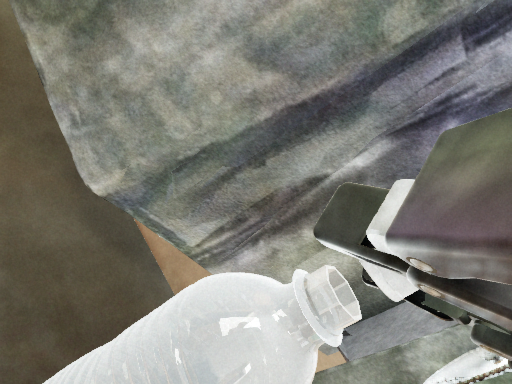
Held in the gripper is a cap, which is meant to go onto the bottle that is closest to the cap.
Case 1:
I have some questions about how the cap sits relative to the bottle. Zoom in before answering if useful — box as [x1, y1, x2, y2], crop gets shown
[220, 170, 400, 350]
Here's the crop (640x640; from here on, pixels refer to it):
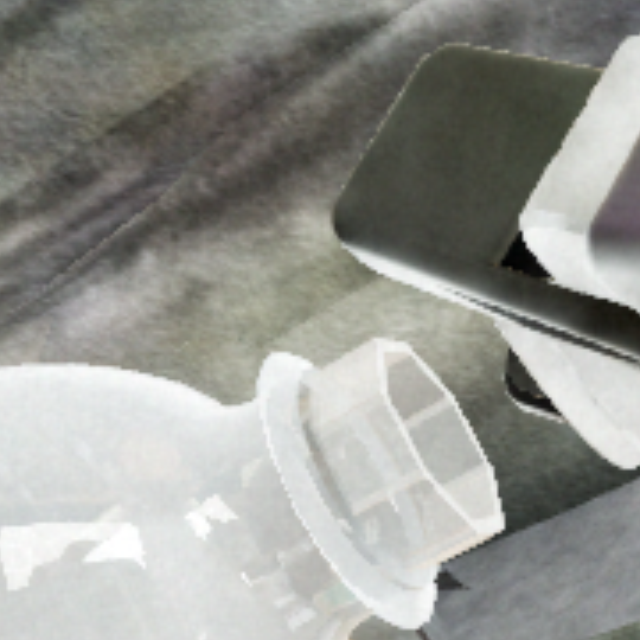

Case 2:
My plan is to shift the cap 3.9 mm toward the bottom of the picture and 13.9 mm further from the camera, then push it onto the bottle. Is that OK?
No. Swing the cap's tail end 2.6 degrees toward the bottom of the picture, pivoting on its leading end. Then make that move, and slide it straight on.

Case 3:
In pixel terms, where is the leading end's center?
[536, 329]

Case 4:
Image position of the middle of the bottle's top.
[439, 431]

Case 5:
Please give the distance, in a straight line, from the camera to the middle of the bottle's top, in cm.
15.3 cm

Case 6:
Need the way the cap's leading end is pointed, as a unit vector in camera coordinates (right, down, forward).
[-0.75, 0.59, 0.30]

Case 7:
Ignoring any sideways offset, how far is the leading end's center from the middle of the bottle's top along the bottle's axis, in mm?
17.4 mm

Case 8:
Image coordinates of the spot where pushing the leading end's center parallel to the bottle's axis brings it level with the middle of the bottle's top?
[380, 418]

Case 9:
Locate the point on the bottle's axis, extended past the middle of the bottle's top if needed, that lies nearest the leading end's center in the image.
[584, 351]

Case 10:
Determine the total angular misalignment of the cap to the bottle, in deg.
3.2

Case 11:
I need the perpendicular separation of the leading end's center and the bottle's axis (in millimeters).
14.4
